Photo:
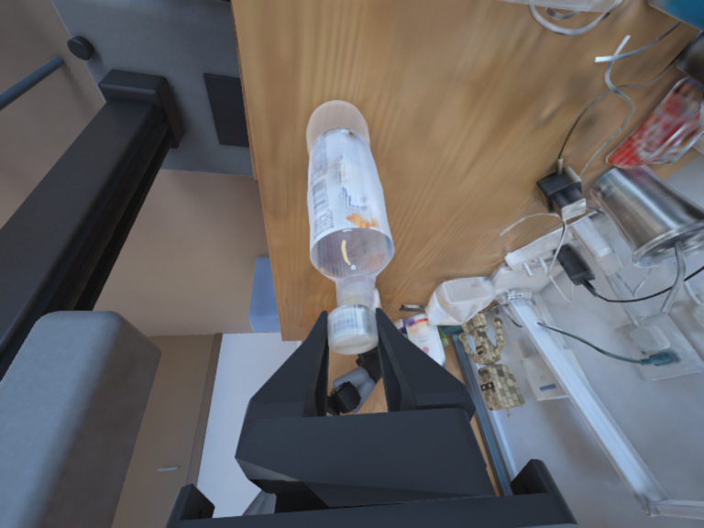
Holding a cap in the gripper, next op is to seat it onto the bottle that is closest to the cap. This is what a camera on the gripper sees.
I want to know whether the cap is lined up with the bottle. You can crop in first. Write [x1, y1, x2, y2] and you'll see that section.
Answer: [300, 270, 400, 370]
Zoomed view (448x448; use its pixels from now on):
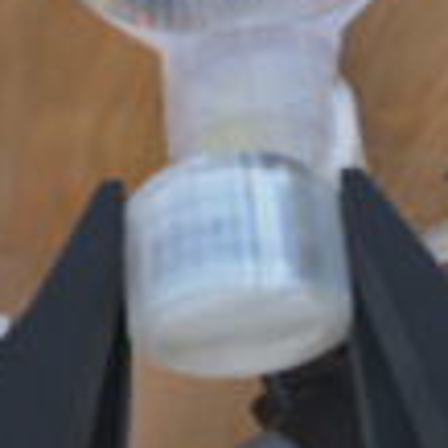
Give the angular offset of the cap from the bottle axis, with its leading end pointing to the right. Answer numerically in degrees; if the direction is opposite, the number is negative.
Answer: 0.3
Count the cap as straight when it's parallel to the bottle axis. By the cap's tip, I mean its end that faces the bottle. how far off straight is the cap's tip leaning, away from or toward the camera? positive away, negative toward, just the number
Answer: +7.3°
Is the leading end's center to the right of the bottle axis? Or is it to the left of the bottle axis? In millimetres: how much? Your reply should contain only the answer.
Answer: Left, 4.2 mm
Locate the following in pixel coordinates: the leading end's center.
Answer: [229, 201]
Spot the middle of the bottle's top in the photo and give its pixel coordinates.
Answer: [255, 153]
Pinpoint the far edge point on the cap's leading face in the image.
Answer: [236, 249]
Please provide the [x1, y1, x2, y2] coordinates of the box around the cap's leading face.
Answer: [130, 146, 328, 250]
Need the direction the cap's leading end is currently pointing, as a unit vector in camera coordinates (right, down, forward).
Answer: [-0.09, -0.75, 0.66]
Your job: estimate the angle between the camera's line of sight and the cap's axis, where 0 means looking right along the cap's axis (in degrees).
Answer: 59.5°
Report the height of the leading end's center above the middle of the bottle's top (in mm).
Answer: 6.6 mm
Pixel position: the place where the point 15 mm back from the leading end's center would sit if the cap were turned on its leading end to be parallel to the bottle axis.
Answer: [241, 309]
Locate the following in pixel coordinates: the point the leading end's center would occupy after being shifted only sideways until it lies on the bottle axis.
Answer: [260, 196]
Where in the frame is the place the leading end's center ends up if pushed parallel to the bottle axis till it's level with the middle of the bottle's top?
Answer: [225, 158]
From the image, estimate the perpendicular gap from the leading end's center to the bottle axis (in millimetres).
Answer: 4.3 mm
